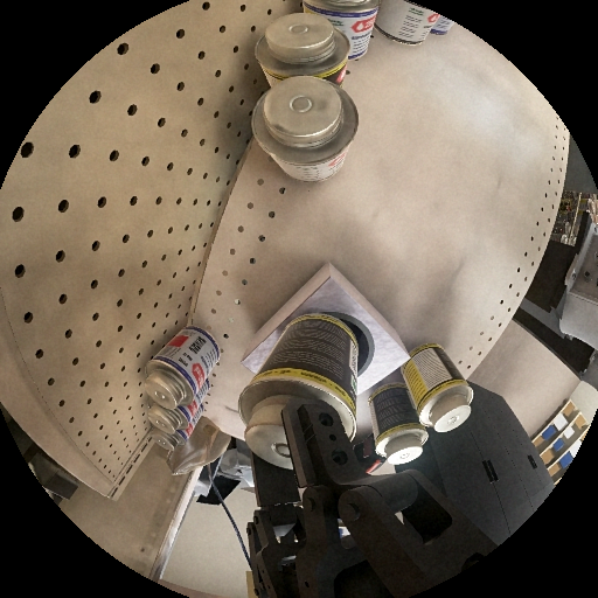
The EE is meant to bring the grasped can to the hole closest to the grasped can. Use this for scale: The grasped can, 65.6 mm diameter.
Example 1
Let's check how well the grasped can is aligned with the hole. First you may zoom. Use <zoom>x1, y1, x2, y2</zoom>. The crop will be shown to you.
<zoom>210, 230, 480, 500</zoom>
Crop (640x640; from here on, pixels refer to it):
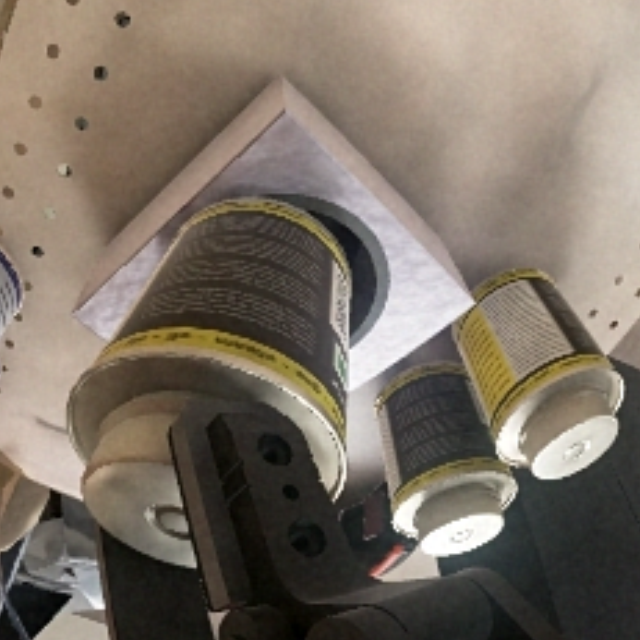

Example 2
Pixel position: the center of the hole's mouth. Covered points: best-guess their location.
(281, 292)

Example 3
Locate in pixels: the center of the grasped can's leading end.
(256, 284)

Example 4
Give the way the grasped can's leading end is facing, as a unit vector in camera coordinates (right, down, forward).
[0.23, -0.31, 0.92]

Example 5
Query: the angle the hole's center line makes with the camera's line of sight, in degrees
36

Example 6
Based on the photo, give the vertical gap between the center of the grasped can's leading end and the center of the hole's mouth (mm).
9

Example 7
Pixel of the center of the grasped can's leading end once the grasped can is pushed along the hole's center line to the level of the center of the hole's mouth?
(257, 269)

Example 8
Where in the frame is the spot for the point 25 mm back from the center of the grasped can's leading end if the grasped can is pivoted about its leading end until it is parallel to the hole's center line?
(254, 330)

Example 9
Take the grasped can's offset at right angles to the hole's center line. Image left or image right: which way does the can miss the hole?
Image left

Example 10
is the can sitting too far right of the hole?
no

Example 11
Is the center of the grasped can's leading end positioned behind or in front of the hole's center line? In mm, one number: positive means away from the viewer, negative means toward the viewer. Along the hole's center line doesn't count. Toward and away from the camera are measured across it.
-11

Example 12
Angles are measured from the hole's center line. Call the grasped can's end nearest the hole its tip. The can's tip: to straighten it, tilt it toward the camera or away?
Toward, by 4°.

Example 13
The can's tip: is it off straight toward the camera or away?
Away, by 4°.

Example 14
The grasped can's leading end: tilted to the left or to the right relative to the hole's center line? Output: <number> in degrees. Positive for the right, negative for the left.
8

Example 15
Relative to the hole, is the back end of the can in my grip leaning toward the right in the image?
No
